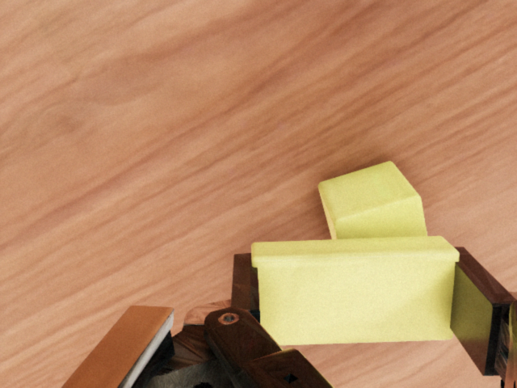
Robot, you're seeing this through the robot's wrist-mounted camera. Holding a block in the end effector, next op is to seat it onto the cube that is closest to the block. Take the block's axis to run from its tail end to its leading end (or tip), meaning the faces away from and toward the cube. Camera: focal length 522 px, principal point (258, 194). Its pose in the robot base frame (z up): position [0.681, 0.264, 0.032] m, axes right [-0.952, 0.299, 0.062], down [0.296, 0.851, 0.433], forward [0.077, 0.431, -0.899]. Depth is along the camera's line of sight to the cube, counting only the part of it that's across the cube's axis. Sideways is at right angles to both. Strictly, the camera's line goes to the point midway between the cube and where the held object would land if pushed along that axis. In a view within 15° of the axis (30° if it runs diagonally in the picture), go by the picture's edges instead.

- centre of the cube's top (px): (384, 245)
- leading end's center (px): (346, 280)
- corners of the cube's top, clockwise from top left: (330, 221), (421, 194), (435, 267), (351, 292)
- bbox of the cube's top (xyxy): [330, 194, 435, 292]
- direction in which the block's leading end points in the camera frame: [-0.02, -0.25, 0.97]
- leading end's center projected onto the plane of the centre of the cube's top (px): (342, 268)
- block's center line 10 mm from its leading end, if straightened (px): (353, 299)
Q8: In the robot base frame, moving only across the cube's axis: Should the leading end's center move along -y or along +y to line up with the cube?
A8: -y
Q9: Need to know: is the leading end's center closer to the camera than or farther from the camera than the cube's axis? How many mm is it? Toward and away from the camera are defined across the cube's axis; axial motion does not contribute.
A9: 2.0 mm farther
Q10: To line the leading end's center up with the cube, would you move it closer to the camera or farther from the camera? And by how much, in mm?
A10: 2.0 mm closer
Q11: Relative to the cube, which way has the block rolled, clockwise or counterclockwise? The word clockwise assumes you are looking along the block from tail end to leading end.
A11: clockwise
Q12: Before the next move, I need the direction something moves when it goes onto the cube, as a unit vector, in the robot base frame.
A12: [0.00, 0.00, -1.00]
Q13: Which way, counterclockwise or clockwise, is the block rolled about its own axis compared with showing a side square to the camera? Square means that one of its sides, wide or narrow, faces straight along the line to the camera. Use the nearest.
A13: clockwise
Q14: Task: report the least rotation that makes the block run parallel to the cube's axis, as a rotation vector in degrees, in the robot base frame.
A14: [-11, 1, 0]
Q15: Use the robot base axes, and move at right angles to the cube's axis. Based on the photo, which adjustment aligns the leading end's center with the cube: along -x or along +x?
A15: -x
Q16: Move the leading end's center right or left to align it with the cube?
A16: right
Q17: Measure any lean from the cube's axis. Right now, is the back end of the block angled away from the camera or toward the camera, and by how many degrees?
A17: Toward the camera, 11 degrees
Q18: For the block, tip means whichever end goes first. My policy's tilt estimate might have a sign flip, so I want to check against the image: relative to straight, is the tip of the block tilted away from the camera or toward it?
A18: The tip is tilted away from the camera.
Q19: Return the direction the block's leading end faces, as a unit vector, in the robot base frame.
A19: [0.01, 0.20, -0.98]
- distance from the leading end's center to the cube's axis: 16.1 mm
